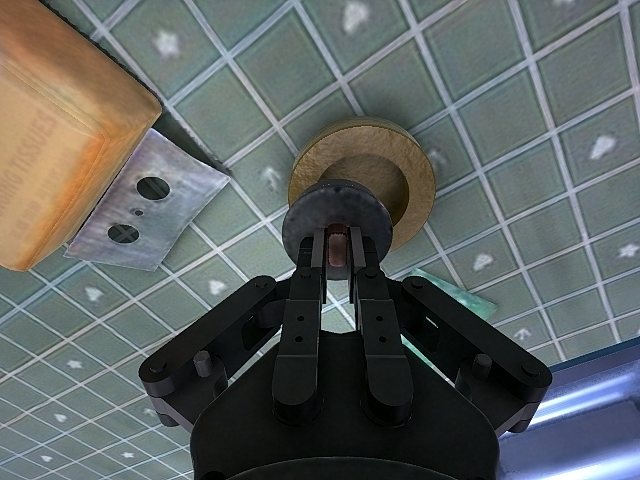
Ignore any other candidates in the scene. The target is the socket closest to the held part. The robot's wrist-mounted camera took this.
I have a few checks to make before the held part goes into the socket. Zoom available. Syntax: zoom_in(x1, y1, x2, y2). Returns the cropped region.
zoom_in(240, 50, 510, 320)
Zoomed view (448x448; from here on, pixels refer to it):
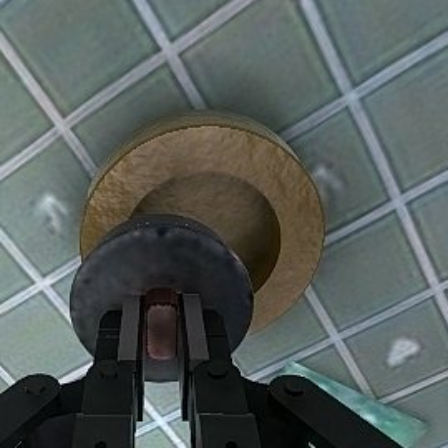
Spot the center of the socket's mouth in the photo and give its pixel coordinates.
[201, 248]
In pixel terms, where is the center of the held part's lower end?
[160, 285]
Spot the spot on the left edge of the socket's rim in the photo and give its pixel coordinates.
[123, 258]
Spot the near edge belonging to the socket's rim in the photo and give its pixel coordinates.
[193, 172]
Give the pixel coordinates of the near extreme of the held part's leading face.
[149, 213]
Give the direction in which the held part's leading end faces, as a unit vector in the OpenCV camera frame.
[0.02, -0.54, 0.84]
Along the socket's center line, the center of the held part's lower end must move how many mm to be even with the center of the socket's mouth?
27.3 mm
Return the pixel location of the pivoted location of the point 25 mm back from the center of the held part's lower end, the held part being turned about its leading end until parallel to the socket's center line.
[162, 324]
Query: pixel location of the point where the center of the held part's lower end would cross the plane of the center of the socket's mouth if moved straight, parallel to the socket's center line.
[158, 251]
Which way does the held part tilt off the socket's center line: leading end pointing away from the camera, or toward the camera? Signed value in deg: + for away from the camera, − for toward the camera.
0
